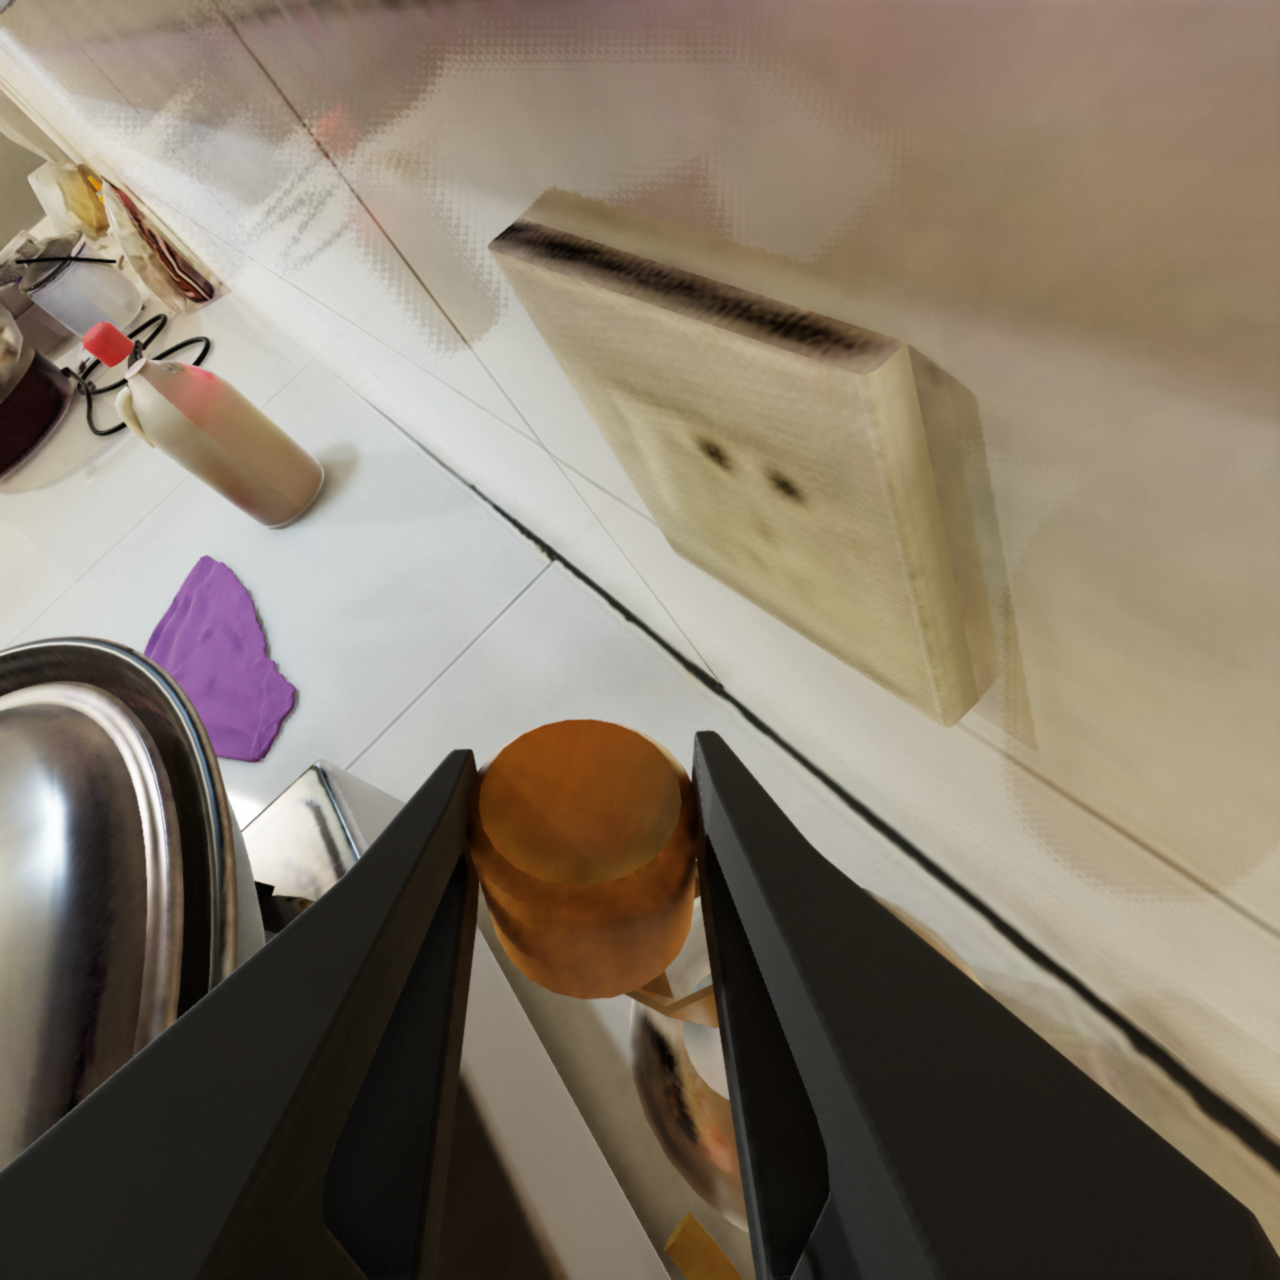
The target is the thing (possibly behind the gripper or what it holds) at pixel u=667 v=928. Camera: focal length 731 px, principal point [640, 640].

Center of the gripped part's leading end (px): [593, 896]
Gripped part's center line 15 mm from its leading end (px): [592, 846]
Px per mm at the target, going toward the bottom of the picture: 5.7
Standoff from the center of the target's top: 20 mm
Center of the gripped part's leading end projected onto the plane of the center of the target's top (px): [641, 919]
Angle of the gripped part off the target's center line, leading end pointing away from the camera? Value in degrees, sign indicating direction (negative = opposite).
+17
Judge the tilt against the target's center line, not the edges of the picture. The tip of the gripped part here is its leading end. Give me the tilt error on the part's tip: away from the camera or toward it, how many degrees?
Away from the camera, 17°
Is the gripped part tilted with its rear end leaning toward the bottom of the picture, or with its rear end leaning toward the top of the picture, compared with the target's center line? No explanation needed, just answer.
Up
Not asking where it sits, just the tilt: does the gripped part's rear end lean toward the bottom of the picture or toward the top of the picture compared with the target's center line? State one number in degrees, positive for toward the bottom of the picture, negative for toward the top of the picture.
-26
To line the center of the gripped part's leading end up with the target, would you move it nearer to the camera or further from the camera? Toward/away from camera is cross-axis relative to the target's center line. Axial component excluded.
Nearer
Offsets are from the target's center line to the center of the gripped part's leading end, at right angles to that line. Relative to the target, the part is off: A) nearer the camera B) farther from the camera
B
